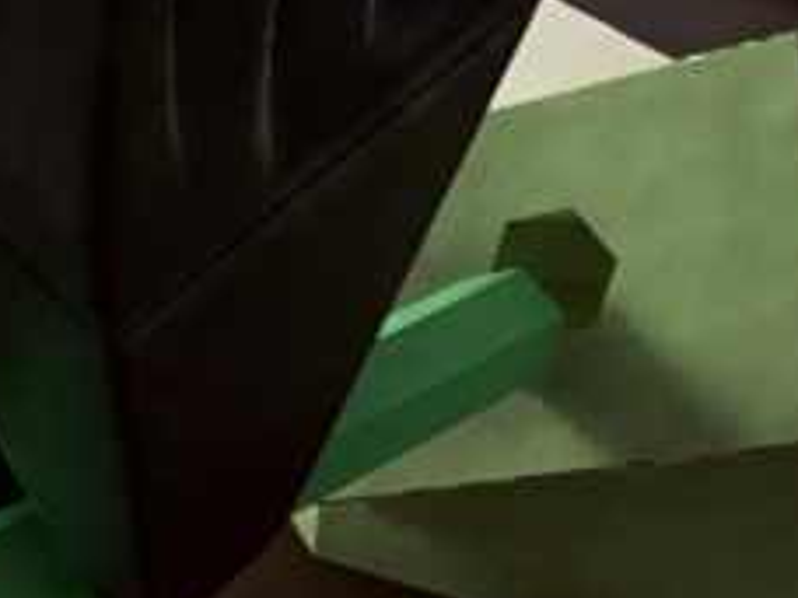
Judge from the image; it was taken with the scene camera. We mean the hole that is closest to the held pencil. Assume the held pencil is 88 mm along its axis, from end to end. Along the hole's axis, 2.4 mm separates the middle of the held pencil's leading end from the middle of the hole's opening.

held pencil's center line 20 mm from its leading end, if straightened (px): [343, 342]
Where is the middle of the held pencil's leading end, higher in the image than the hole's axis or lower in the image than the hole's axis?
lower
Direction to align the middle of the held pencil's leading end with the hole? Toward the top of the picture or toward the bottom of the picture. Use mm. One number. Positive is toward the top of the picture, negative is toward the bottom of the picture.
2.9
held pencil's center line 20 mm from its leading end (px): [323, 421]
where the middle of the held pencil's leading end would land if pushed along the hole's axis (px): [528, 321]
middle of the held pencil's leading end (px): [510, 323]
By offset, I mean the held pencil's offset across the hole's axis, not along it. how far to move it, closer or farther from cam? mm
closer, 1.6 mm
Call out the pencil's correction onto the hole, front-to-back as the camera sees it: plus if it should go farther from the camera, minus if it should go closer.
-1.6 mm
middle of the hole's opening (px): [550, 273]
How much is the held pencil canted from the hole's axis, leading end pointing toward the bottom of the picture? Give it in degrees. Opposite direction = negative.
-13
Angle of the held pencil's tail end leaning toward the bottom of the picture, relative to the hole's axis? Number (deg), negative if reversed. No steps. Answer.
13
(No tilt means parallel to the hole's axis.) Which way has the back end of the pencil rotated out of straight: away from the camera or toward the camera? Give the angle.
Away from the camera, 6°
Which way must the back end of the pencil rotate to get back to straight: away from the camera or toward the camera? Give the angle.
Toward the camera, 6°
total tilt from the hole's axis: 14°
